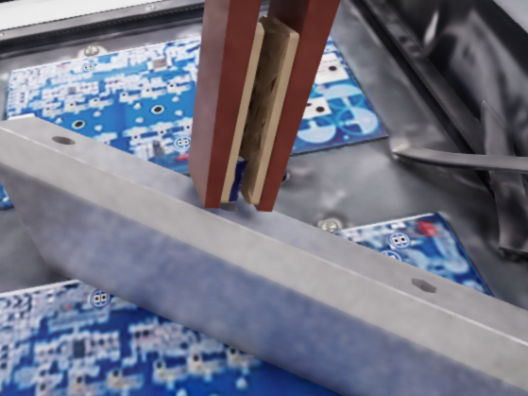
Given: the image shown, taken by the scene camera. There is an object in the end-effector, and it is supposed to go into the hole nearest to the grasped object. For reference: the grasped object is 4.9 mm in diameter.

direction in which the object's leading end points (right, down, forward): [-0.15, 0.88, 0.46]
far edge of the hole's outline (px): [226, 201]
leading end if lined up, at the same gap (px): [227, 198]
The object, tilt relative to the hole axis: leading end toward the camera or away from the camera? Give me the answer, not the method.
away
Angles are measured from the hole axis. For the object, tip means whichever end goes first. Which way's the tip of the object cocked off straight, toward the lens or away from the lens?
Away
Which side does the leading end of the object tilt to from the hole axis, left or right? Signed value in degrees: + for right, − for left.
+5
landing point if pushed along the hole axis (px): [225, 205]
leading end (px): [228, 198]
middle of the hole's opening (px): [225, 205]
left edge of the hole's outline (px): [212, 201]
